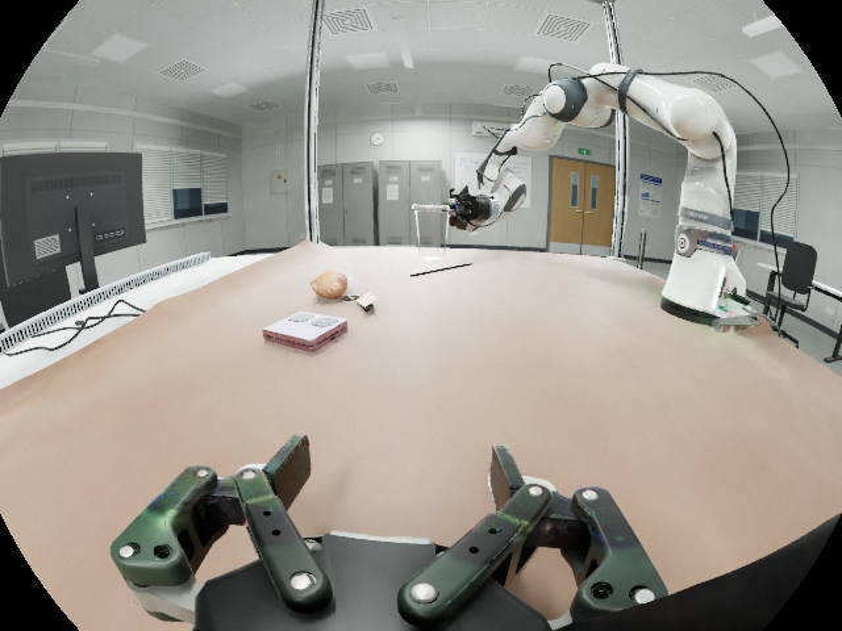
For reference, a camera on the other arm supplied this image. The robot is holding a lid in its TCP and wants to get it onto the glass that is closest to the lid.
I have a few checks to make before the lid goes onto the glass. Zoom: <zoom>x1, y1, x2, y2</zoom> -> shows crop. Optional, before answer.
<zoom>350, 130, 490, 270</zoom>
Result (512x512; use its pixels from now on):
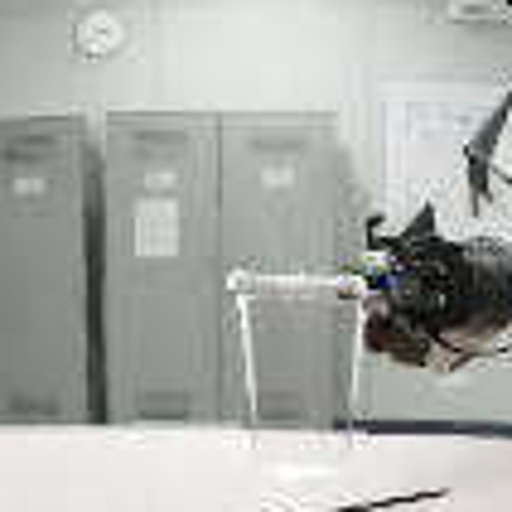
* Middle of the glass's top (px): x=302, y=296
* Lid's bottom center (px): x=296, y=289
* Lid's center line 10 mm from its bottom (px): x=296, y=276
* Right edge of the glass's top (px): x=367, y=297
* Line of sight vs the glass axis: 89°
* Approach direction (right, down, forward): [0.00, 0.94, 0.34]
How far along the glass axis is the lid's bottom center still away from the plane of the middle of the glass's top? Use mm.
Hard to tell at this size: probably 0 to 32 mm. A closer look would help.
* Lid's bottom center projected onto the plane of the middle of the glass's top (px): x=296, y=296
